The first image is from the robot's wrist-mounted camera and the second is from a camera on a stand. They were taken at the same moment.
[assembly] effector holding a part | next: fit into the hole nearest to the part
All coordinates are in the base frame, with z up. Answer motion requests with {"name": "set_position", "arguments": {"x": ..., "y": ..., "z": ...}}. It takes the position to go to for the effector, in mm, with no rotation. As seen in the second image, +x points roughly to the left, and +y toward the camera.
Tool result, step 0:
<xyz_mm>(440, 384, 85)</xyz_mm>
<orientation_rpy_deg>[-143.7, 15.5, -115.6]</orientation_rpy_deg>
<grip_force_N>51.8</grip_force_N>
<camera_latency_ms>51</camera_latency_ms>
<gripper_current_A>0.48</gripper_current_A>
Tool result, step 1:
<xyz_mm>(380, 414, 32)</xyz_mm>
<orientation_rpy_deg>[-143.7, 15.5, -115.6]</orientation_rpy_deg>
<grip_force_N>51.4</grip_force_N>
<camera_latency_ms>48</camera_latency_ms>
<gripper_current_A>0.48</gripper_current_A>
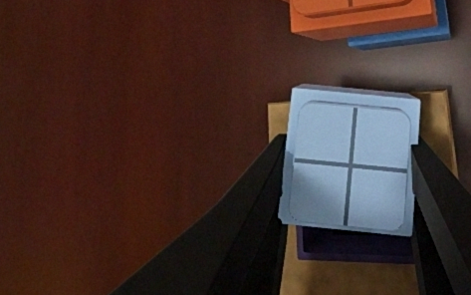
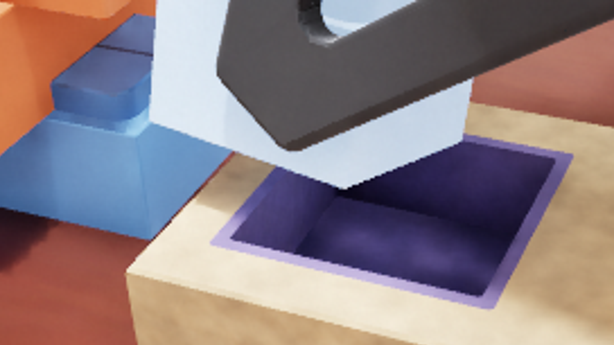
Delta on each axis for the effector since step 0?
(-60, 30, -53)

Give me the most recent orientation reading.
[-143.7, 15.5, -115.6]

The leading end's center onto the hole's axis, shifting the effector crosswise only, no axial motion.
{"name": "set_position", "arguments": {"x": 368, "y": 421, "z": 32}}
